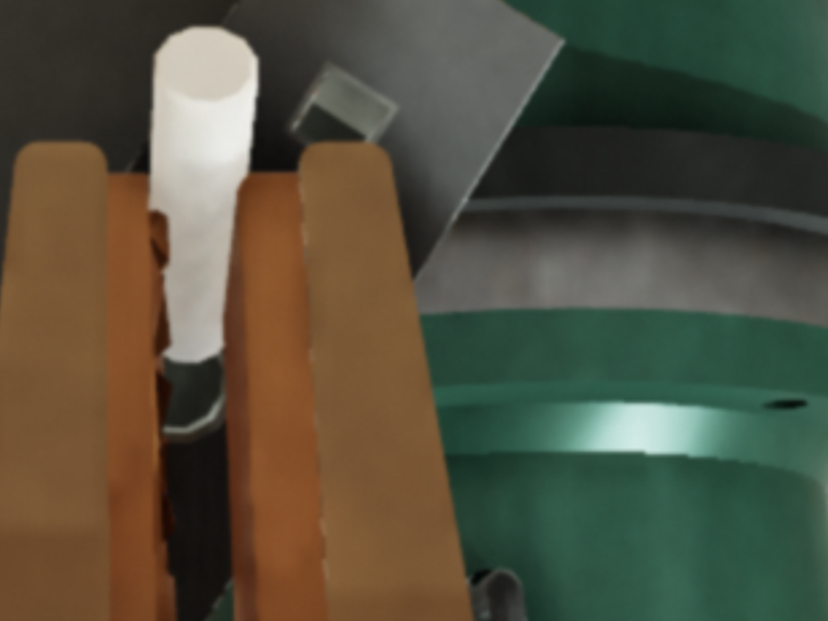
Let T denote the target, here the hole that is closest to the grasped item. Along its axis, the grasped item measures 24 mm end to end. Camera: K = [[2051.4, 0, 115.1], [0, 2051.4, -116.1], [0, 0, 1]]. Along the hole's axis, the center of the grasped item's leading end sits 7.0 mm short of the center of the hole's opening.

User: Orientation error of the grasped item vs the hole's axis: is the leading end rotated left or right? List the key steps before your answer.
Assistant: Leading end at (187, 325)
20 mm back along its center line: (203, 109)
If it were straight, that would be at (192, 313)
The difference has a component of 13.0 px right
At about 22.06 px/mm, that's 13.0 / 22.06 = 0.6 mm
Its back end leans asin(0.6 / 20) = 2° that way, so its leading end points left
Final answer: Left
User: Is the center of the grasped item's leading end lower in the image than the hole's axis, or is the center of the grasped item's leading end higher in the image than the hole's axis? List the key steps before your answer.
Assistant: Leading end at (187, 325), hole at (176, 378)
Gap along the axis ≈ 7.0 mm
Pushed straight in, it lands at (185, 329)
Its miss has a component of 49.0 px toward the top of the picture
Scale that way ≈ 18.03 px/mm
Offset = 49.0 / 18.03 = 2.7 mm
Final answer: Higher
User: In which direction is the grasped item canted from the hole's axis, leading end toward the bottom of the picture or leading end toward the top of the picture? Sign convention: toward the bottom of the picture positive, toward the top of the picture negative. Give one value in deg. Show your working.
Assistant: Leading end at (187, 325)
20 mm back along its center line: (203, 109)
If it were straight, that would be at (192, 313)
The difference has a component of 207.6 px toward the top of the picture
At about 22.25 px/mm, that's 207.6 / 22.25 = 9.3 mm
Its back end leans asin(9.3 / 20) = 28° that way, so its leading end points toward the bottom of the picture
Final answer: +28
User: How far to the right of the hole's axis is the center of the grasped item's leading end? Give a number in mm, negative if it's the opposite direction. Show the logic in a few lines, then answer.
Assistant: Leading end at (187, 325), hole at (176, 378)
Gap along the axis ≈ 7.0 mm
Pushed straight in, it lands at (185, 329)
Its miss has a component of 9.7 px right
Scale that way ≈ 17.58 px/mm
Offset = 9.7 / 17.58 = 0.6 mm
Final answer: +0.6
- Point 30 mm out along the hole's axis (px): (181, 376)
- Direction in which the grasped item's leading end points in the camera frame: [-0.01, 0.66, 0.75]
